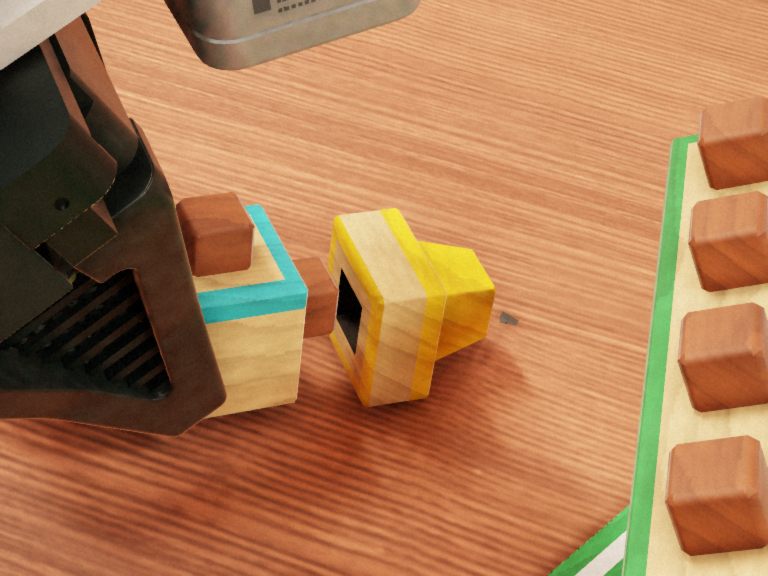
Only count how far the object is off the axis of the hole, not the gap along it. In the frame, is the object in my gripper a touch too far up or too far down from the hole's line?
up
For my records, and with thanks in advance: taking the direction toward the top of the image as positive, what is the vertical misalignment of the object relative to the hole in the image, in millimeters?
+4.3 mm
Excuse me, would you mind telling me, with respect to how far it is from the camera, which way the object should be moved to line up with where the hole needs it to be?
Farther from the camera
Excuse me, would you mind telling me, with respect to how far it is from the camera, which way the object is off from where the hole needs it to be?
Too near the camera
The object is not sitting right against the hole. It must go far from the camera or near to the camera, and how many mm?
Far from the camera, by 6.2 mm.
